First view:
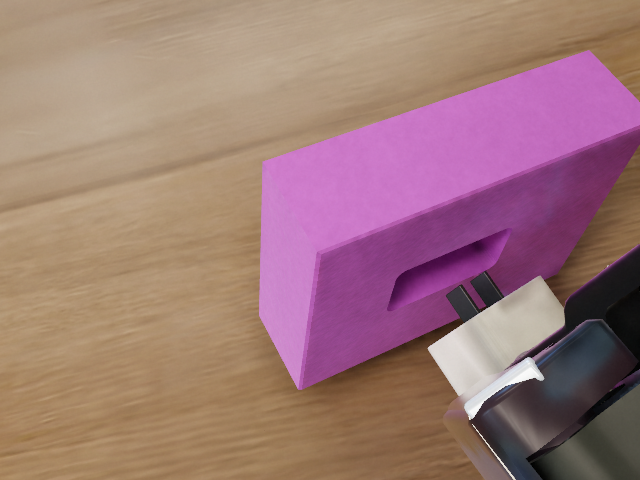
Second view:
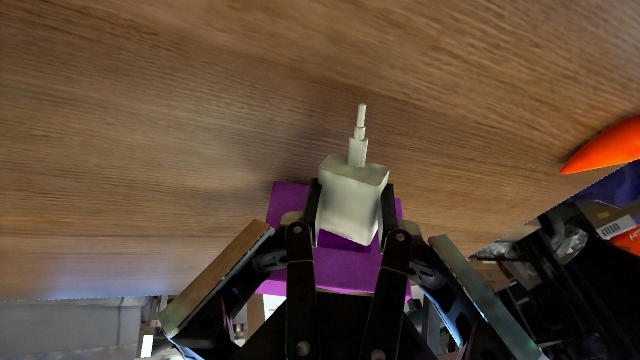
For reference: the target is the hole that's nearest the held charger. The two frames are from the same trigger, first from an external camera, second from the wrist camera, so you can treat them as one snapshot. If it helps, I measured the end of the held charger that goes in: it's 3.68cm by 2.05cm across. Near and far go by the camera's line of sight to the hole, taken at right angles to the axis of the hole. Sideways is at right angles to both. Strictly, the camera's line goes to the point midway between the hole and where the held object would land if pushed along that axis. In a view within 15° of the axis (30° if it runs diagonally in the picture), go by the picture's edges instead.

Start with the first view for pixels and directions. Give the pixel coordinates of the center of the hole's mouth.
[449, 270]
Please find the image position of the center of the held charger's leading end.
[465, 282]
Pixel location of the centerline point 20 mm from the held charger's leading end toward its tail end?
[509, 344]
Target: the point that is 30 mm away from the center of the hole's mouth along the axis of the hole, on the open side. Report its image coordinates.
[511, 358]
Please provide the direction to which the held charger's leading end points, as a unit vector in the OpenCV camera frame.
[-0.54, -0.82, 0.21]
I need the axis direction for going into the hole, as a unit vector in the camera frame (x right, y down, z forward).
[-0.46, -0.75, 0.47]
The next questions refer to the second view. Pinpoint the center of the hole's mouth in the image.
[344, 236]
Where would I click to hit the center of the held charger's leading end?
[346, 235]
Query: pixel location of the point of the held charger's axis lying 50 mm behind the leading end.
[352, 176]
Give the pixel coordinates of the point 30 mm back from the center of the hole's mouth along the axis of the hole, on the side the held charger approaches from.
[354, 213]
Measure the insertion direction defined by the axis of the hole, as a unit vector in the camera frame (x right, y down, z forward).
[-0.14, 0.61, 0.78]
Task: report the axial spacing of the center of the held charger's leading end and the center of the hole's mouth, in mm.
6.8 mm
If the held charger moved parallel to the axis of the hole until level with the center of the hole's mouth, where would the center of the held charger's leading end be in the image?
[344, 240]
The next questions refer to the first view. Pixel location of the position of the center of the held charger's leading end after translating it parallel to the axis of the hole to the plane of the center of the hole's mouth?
[452, 263]
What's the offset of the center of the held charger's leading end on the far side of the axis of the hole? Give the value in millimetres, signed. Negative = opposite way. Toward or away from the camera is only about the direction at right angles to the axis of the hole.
-3.1
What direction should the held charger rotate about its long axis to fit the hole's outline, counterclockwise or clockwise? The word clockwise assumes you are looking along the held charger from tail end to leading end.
Counterclockwise
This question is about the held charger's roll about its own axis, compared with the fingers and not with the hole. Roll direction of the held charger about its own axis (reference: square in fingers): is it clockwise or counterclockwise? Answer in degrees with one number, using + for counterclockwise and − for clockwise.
-21
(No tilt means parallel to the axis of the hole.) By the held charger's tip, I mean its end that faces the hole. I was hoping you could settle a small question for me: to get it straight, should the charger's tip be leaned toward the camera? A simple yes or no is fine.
No
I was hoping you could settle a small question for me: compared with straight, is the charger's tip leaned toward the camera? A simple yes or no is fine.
Yes
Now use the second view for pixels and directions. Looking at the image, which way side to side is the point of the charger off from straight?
Right
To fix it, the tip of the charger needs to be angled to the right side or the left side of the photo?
It needs to be angled to the left side.
